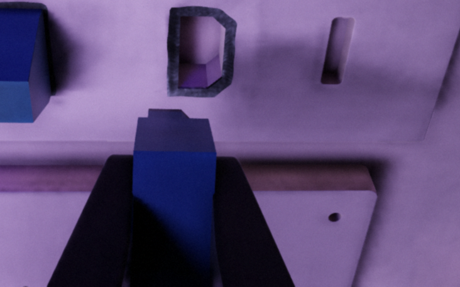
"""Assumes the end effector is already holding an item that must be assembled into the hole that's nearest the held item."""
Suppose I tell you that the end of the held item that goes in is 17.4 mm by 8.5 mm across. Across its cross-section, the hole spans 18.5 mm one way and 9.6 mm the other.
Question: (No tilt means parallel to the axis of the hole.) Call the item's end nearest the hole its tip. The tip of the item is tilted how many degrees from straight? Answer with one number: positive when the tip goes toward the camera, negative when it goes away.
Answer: -22.8°
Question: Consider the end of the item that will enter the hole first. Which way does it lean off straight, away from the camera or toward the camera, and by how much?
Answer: Away from the camera, 22.8°
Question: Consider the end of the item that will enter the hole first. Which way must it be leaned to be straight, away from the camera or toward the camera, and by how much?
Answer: Toward the camera, 22.8°
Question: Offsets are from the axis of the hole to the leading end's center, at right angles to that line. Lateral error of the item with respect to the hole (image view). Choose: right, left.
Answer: Left
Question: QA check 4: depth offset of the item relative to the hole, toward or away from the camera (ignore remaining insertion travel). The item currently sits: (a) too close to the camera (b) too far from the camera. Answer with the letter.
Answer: b
